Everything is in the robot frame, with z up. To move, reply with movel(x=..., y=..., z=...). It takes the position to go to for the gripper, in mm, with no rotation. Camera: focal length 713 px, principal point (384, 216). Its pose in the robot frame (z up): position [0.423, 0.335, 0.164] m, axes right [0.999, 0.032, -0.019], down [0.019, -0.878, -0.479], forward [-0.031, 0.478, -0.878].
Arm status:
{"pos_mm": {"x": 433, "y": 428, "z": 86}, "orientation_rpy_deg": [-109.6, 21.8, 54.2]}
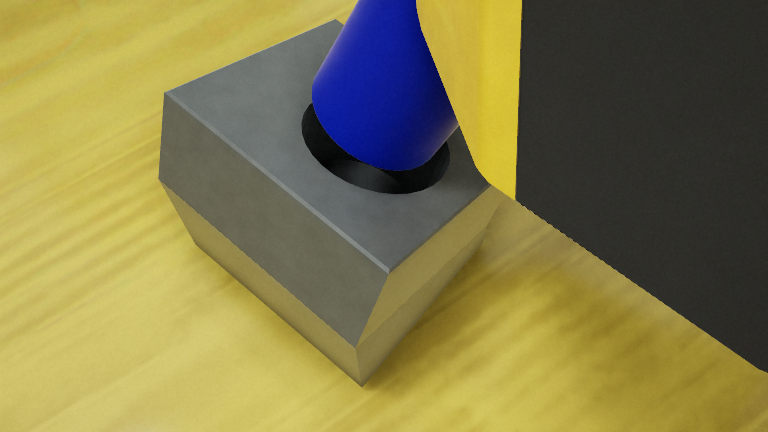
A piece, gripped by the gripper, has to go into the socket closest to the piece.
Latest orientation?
[-109.6, 21.8, 54.2]
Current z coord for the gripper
86 mm
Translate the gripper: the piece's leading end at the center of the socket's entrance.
movel(x=433, y=425, z=81)
